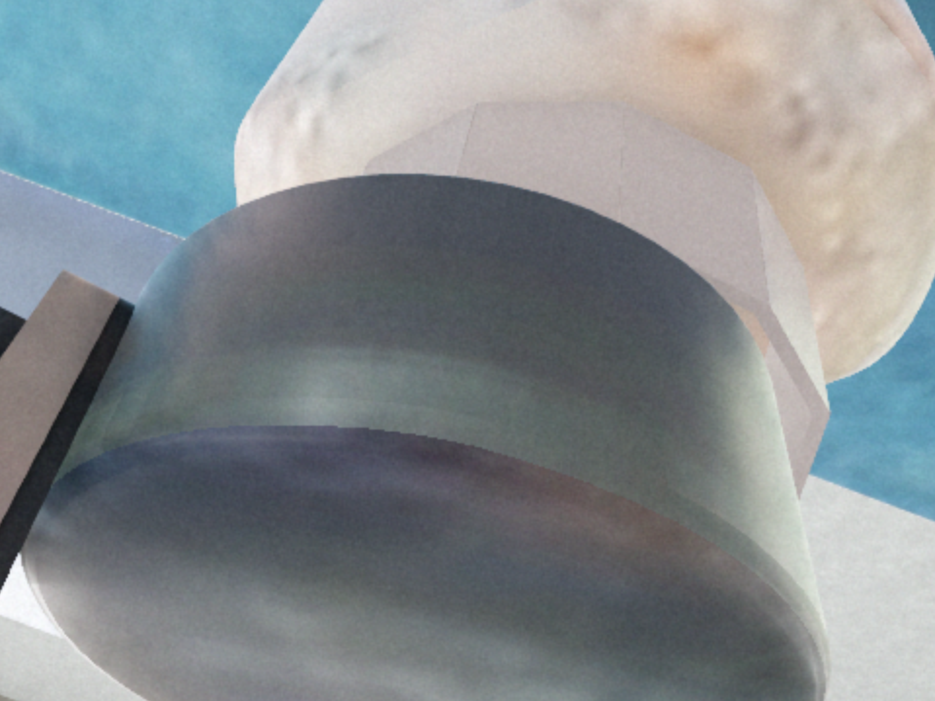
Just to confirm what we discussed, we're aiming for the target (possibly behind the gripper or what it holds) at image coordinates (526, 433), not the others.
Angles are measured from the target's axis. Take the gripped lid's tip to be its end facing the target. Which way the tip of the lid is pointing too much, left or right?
It points too much to the left.

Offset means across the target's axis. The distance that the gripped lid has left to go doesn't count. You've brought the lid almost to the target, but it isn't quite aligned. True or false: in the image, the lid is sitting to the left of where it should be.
True

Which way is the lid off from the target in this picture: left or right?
left

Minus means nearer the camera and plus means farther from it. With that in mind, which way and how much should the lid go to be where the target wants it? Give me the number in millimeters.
+4.8 mm

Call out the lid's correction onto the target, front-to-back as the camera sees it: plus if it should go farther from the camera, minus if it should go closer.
+4.8 mm

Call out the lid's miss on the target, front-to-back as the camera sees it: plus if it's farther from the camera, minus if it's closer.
-4.8 mm
